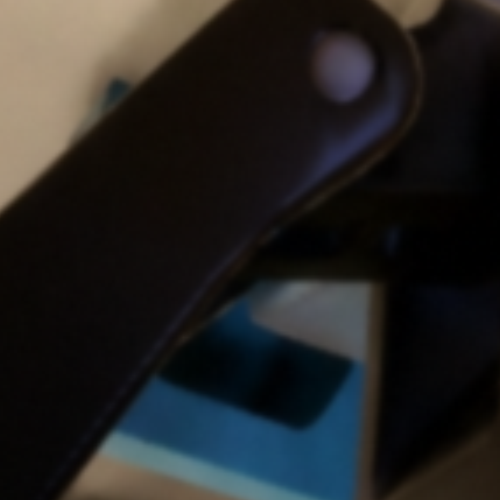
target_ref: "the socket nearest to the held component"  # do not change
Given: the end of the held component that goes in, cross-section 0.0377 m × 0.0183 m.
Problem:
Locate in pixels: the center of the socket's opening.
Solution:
[258, 336]

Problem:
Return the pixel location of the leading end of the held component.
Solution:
[310, 314]

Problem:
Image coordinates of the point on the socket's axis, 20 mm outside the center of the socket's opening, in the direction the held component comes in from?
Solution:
[313, 333]

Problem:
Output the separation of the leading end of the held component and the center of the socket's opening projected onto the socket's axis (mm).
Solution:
2 mm

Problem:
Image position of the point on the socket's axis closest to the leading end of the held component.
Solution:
[263, 336]

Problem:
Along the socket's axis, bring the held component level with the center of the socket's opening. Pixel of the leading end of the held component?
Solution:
[305, 315]

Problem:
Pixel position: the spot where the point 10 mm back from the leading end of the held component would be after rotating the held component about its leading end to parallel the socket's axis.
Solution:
[338, 312]

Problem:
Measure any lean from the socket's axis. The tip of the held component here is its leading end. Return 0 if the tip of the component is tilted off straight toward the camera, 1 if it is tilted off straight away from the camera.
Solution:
1

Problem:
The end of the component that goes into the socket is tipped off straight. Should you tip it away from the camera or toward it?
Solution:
toward

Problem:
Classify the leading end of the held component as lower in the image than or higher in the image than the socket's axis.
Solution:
higher

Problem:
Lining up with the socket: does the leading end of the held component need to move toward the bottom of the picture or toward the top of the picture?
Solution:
down

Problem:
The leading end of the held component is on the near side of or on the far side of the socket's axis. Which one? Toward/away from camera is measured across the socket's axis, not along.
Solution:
far side

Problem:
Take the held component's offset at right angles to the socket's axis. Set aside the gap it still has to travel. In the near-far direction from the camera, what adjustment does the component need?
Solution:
Move it nearer the camera.

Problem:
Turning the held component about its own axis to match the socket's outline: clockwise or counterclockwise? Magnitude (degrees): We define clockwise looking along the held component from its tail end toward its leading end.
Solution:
counterclockwise, 2°

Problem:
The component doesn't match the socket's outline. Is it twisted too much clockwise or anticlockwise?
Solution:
clockwise

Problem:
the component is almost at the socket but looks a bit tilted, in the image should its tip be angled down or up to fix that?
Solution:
its tip should be angled up.

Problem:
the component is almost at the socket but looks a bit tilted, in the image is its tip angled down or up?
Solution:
its tip is angled down.
